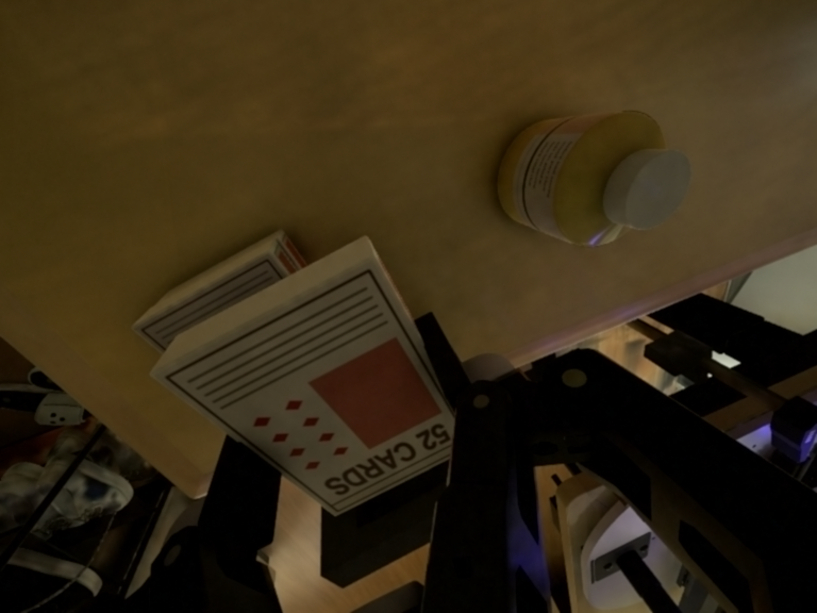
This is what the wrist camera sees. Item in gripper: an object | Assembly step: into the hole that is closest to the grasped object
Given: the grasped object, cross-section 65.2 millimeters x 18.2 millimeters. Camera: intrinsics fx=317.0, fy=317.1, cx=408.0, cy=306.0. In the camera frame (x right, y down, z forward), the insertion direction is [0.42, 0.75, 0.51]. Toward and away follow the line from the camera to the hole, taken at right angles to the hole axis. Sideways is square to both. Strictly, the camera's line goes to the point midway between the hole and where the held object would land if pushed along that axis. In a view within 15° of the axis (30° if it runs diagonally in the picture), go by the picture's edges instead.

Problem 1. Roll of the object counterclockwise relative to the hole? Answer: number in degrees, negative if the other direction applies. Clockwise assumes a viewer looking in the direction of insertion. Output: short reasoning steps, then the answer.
Across its leading end, its midline runs from (334, 495) to (471, 426)
Matched to the hole, that would run from (334, 496) to (470, 425)
So it's rolled about 1° clockwise
Answer: -1

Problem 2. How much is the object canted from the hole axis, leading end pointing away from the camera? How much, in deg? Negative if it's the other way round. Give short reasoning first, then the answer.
Leading end at (402, 461)
50 mm back along its center line: (340, 388)
If it were straight, that would be at (339, 387)
The difference has a component of 1.7 px closer to the camera
At about 1.7 px/mm, that's 1.7 / 1.7 = 1.0 mm
Its tail end leans asin(1.0 / 50) = 1° that way, so its leading end points farther from the camera
Answer: 1

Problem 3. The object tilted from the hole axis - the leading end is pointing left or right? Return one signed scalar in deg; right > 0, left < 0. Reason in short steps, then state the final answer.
Leading end at (402, 461)
50 mm back along its center line: (340, 388)
If it were straight, that would be at (339, 387)
The difference has a component of 0.2 px right
At about 3.09 px/mm, that's 0.2 / 3.09 = 0.1 mm
Its tail end leans asin(0.1 / 50) = 0° that way
Answer: 0

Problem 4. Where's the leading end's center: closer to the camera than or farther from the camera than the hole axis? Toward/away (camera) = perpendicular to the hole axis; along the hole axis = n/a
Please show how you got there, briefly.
Leading end at (402, 461), hole at (416, 475)
Gap along the axis ≈ 21.1 mm
Pushed straight in, it lands at (422, 484)
Its miss has a component of 10.3 px closer to the camera
Scale that way ≈ 1.91 px/mm
Offset = 10.3 / 1.91 = 5.4 mm
Answer: closer
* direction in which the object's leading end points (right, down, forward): [0.41, 0.75, 0.52]
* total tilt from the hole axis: 1°
